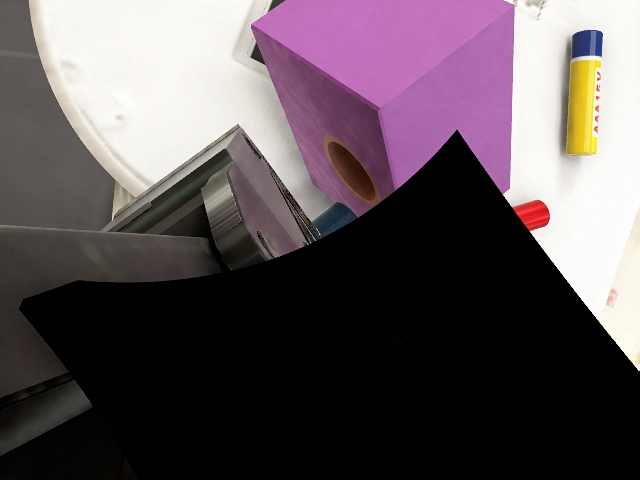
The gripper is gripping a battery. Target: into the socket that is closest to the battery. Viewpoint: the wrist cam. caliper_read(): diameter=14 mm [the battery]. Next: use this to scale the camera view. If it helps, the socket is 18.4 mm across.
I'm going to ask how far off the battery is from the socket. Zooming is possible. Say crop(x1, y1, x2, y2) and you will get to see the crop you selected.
crop(280, 110, 470, 300)
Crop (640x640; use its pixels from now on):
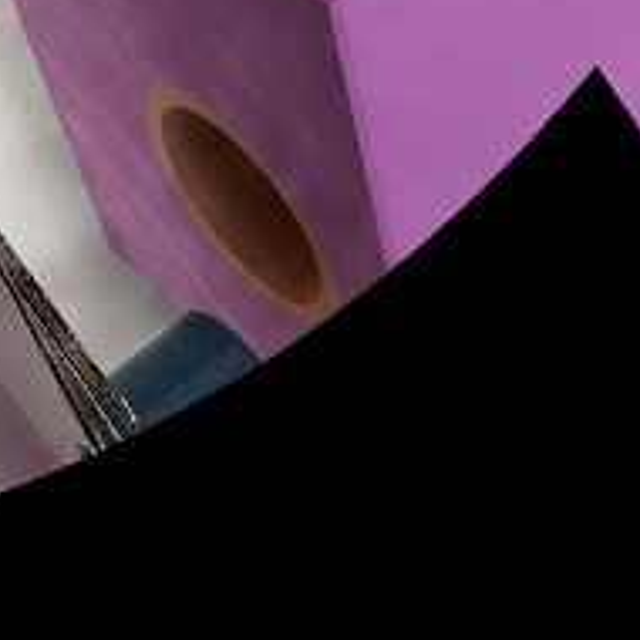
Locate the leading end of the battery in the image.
(246, 375)
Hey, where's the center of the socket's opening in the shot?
(239, 207)
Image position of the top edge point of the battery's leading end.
(192, 305)
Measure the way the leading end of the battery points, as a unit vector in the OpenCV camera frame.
[0.77, -0.60, 0.20]
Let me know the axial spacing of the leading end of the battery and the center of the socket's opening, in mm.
5.9 mm
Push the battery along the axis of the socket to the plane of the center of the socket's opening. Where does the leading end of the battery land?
(302, 329)
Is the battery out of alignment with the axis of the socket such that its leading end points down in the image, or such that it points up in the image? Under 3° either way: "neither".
neither
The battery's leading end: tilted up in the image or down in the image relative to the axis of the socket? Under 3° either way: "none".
none
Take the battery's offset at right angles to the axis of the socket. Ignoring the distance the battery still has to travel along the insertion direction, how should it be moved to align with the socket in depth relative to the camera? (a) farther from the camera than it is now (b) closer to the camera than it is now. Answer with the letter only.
b
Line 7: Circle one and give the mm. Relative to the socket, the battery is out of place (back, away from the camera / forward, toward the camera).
Back, away from the camera, 6.9 mm
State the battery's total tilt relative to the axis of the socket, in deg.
1°
